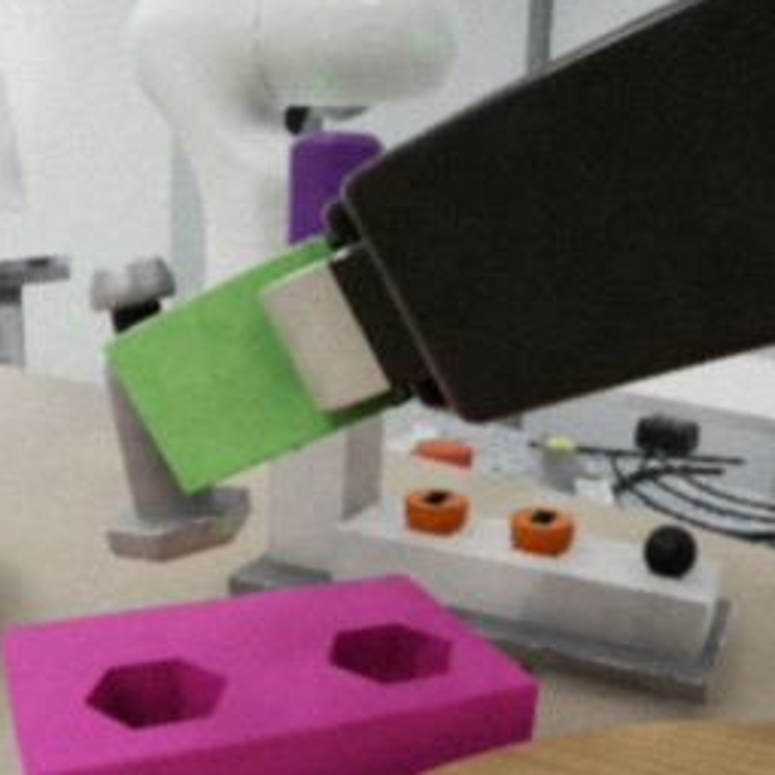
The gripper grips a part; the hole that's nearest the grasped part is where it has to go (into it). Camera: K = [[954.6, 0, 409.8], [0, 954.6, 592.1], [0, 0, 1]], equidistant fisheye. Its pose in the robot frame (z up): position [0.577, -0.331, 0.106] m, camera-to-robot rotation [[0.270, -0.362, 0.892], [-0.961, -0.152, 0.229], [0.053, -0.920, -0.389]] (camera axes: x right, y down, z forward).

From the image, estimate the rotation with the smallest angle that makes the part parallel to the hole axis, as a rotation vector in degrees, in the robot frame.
[10, 3, 0]
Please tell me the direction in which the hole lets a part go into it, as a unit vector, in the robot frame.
[0.00, 0.00, -1.00]
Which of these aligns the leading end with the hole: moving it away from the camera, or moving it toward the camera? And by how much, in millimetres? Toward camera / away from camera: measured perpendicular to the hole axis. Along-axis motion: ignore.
2.5 mm toward
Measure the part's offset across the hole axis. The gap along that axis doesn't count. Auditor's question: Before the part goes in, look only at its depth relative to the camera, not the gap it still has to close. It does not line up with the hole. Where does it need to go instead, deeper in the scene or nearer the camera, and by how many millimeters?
Nearer the camera, 2.5 mm
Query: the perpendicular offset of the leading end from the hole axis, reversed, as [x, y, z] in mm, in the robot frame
[-4.8, 3.2, 0.0]
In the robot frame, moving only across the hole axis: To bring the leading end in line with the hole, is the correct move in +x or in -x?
-x
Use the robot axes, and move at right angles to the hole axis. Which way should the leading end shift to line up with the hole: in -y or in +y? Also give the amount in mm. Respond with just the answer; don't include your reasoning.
3.2 mm +y
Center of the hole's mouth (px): (157,691)
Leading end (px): (183,538)
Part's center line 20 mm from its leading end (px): (154,403)
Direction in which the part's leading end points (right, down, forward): [0.14, 0.91, 0.39]
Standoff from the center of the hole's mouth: 23.4 mm
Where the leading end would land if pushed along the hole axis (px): (190,681)
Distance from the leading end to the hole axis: 5.8 mm
